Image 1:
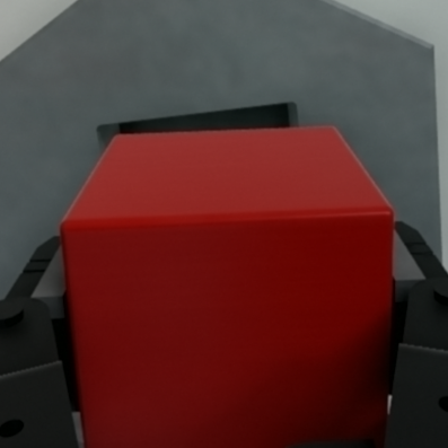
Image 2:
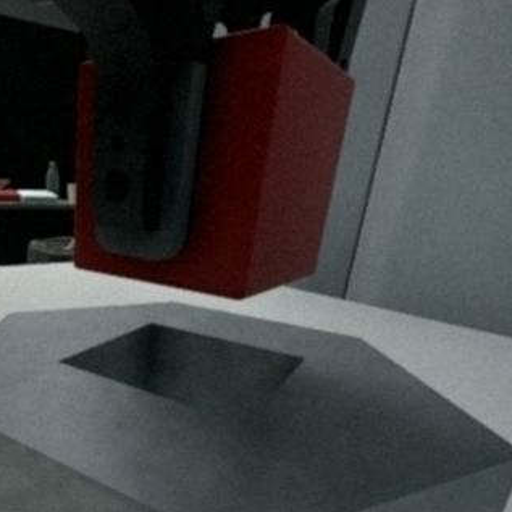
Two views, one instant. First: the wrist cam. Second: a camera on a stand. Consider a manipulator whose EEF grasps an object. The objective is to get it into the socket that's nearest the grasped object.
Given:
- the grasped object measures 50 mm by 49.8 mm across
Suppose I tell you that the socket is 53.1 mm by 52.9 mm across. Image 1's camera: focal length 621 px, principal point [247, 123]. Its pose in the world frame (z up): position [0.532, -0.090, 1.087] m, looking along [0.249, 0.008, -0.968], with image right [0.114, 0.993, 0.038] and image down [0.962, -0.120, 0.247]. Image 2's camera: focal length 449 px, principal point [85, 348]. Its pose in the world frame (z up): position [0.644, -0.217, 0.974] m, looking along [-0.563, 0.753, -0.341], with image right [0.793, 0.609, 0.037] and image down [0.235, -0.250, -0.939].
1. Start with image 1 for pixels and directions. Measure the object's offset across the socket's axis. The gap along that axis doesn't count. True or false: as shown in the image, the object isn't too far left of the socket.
True
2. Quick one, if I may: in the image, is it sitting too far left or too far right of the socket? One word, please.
right
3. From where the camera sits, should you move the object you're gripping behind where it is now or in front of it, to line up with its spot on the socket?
Behind
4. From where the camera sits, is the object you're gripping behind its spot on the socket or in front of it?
In front
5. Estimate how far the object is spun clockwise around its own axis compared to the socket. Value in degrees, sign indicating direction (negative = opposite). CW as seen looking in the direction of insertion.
5
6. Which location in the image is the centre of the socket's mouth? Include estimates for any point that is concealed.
[209, 206]
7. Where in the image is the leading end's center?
[229, 231]
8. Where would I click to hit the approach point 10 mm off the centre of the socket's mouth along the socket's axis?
[208, 221]
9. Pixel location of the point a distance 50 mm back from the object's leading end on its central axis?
[234, 364]
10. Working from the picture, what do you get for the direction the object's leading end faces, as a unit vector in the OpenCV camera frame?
[-0.04, -0.25, 0.97]
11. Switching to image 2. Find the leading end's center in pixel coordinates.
[195, 272]
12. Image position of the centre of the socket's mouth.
[186, 359]
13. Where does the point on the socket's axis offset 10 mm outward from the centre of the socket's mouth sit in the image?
[190, 326]
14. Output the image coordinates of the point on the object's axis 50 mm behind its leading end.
[220, 70]
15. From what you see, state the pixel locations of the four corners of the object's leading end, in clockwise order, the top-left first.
[71, 268], [168, 255], [315, 276], [241, 302]
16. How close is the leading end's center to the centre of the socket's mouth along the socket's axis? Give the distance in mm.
24 mm
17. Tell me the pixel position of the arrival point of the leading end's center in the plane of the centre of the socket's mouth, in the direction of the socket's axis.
[185, 352]
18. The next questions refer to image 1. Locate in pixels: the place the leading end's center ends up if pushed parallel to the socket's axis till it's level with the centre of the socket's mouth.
[228, 194]
